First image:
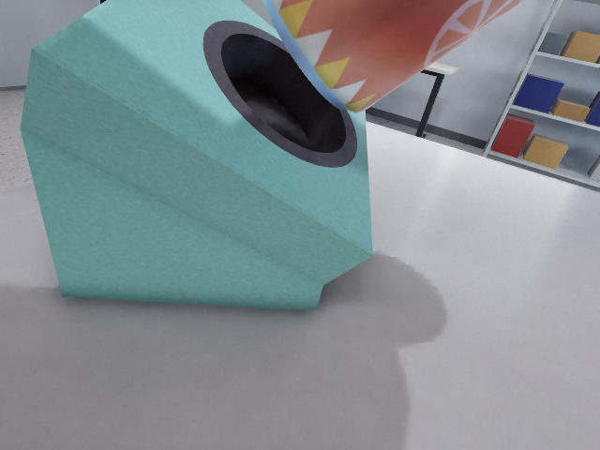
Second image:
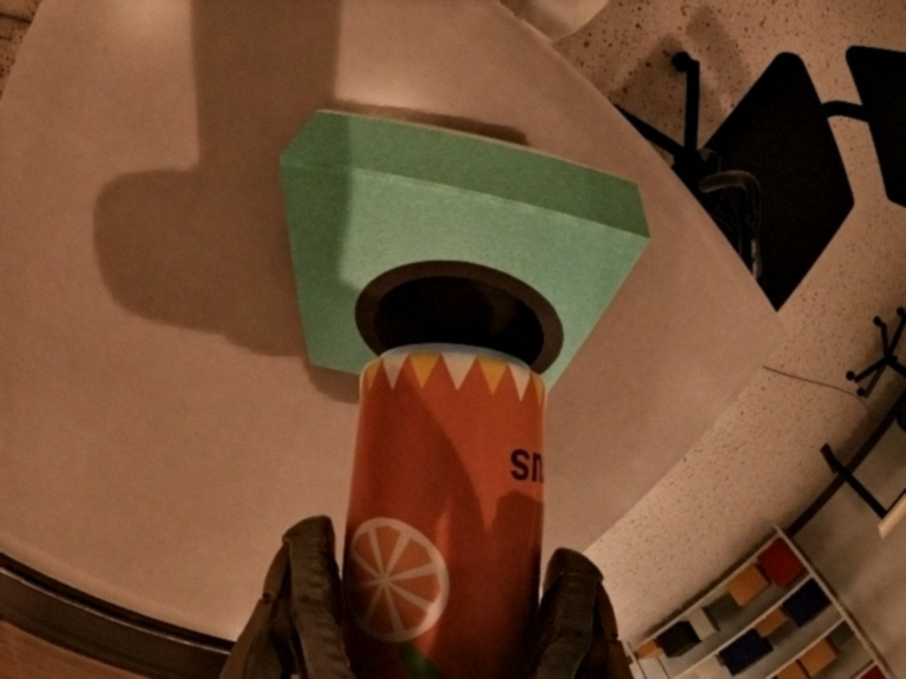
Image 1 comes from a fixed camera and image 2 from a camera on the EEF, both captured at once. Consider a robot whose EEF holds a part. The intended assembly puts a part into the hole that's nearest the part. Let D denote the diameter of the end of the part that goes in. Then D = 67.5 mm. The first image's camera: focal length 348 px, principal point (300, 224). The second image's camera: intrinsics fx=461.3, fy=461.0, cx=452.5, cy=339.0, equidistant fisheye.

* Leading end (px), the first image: (305, 52)
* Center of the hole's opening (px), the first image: (290, 91)
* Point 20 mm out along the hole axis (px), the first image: (318, 56)
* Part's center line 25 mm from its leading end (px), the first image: (356, 9)
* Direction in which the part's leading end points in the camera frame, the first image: [-0.78, 0.45, 0.43]
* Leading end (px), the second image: (453, 367)
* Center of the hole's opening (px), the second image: (457, 336)
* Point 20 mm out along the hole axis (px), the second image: (450, 379)
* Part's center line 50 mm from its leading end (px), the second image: (444, 505)
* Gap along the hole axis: 18 mm
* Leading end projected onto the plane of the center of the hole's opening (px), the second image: (460, 329)
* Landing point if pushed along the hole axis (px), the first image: (281, 84)
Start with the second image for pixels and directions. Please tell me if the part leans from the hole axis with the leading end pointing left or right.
Left
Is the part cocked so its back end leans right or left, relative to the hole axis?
Right
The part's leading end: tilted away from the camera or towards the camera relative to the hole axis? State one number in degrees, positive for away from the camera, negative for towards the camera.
-15
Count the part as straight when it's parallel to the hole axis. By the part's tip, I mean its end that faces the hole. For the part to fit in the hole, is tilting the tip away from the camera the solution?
Yes
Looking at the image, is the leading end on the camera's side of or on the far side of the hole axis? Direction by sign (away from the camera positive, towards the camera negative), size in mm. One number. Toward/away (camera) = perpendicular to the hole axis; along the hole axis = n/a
-5
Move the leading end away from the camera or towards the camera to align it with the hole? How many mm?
Away, 5 mm
